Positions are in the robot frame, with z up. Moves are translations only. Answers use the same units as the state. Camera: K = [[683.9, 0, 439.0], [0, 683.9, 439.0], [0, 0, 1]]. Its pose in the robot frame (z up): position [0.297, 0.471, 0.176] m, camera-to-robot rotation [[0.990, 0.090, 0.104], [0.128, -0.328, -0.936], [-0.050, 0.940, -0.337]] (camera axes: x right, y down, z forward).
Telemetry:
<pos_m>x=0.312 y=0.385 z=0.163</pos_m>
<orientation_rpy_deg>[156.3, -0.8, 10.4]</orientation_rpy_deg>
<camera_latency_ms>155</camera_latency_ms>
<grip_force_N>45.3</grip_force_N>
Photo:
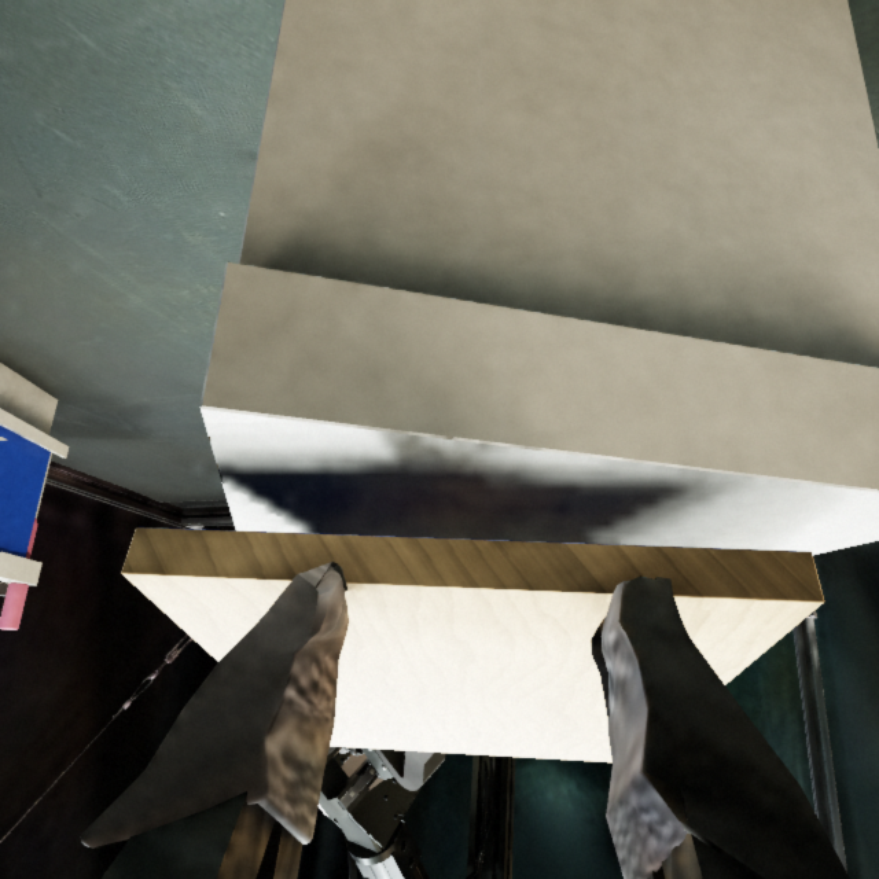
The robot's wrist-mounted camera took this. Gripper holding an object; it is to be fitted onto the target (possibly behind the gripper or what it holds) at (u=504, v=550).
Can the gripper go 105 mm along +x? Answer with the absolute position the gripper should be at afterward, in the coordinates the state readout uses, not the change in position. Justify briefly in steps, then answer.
Now at x=0.312 y=0.385 z=0.163
Move by x=0.105 y=0.000 z=0.000
x: 0.312 + 0.105 = 0.417
y: 0.385 + 0.000 = 0.385
z: 0.163 + 0.000 = 0.163
Final answer: x=0.417 y=0.385 z=0.163
